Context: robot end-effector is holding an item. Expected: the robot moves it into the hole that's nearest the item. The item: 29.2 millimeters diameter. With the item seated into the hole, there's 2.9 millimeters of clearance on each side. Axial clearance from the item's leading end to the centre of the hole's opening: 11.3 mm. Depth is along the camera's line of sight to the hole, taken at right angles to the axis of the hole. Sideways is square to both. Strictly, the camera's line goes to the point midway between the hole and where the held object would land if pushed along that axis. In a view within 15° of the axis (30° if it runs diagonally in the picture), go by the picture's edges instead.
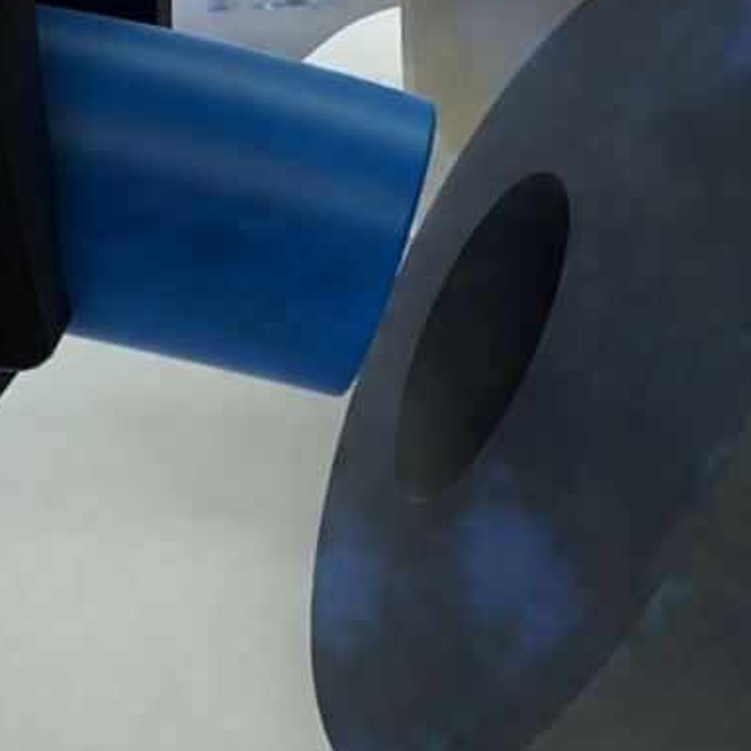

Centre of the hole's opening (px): (470, 331)
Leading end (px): (383, 248)
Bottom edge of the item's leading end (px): (339, 396)
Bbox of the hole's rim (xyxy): [394, 171, 569, 500]
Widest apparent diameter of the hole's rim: 356 px
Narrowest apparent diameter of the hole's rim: 113 px
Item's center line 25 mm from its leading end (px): (125, 183)
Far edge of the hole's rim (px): (429, 310)
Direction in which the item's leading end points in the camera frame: [0.92, 0.20, 0.34]
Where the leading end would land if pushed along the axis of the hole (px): (488, 293)

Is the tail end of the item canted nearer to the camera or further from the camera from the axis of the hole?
Further

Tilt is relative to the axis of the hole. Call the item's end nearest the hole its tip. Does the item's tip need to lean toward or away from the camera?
It needs to lean away from the camera.

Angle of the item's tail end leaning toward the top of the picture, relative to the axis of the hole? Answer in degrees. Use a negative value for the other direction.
-6

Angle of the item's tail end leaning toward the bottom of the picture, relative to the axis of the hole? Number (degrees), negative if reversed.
6

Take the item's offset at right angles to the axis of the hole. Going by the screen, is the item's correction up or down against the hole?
The correction is down on the screen.

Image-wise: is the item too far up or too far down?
Too far up
